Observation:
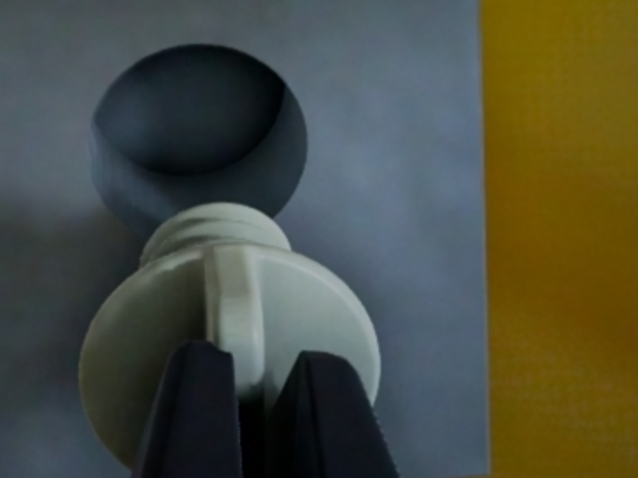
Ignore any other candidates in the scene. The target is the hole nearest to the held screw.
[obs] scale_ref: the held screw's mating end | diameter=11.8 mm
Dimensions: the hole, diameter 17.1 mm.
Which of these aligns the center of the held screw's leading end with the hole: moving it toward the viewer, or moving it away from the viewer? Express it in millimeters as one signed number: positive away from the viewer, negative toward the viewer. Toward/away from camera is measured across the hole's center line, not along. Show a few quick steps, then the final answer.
Leading end at (216, 259), hole at (197, 148)
Gap along the axis ≈ 3.5 mm
Pushed straight in, it lands at (213, 239)
Its miss has a component of 92.0 px away from the viewer
Scale that way ≈ 11.68 px/mm
Offset = 92.0 / 11.68 = 7.9 mm
Final answer: -7.9
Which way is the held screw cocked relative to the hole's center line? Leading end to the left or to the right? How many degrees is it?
right, 1 degree
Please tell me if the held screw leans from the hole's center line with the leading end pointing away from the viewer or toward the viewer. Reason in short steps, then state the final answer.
If it were straight, the held screw would be seen about 27° from end-on
It's seen about 31° from end-on
Its rear end leans 31 - 27 = 4° away from the viewer, so its leading end points toward the viewer
Final answer: toward
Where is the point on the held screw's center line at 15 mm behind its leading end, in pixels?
(232, 375)
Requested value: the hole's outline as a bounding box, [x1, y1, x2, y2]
[87, 44, 307, 247]
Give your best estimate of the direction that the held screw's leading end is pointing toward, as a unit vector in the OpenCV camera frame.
[-0.05, -0.39, 0.92]
